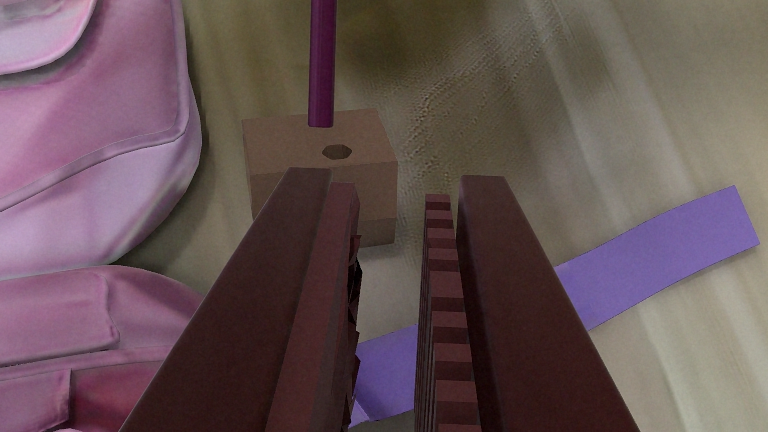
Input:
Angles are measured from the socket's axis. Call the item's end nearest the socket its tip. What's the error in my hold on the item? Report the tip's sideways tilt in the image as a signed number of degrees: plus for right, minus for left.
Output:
-3°
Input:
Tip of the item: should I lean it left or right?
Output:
Right.
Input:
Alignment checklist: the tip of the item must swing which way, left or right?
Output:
right
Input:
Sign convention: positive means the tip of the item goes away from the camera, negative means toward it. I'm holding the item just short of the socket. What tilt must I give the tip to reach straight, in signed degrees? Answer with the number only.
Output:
26
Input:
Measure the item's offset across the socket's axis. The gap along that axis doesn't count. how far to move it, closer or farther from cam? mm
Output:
farther, 7.1 mm
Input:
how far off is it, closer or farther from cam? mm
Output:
closer, 7.1 mm
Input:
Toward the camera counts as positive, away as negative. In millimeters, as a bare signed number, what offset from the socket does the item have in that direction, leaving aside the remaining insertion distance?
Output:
7.1
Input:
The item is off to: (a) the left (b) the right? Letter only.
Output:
a
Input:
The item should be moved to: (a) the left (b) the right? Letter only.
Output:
b
